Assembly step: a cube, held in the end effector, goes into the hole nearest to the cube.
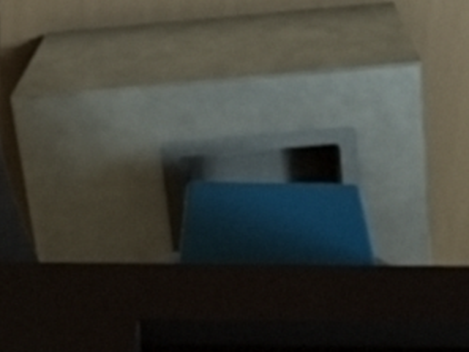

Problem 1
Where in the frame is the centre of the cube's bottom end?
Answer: (271, 254)

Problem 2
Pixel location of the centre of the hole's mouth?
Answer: (265, 220)

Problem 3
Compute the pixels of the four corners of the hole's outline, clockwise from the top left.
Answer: (177, 156), (339, 142), (350, 282), (195, 295)

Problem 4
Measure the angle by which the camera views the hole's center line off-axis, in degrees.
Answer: 33 degrees

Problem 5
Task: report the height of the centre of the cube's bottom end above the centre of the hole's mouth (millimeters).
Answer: 24.4 mm

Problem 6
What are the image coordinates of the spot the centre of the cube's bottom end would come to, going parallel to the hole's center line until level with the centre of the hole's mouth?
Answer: (267, 180)

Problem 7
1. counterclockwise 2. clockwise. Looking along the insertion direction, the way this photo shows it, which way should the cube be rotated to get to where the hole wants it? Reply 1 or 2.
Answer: 1

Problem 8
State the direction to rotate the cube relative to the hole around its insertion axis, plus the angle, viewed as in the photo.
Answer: counterclockwise, 7°

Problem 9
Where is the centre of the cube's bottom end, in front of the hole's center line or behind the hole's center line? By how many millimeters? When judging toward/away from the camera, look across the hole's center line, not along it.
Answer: in front, 9.2 mm

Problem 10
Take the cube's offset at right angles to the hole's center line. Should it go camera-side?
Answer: No.

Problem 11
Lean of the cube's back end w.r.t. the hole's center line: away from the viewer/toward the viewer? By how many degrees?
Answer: away, 1 degree

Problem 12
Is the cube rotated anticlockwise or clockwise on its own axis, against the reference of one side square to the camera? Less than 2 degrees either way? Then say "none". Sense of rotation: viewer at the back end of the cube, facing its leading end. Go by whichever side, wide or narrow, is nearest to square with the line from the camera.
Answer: clockwise

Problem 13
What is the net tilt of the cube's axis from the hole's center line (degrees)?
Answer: 1 degree
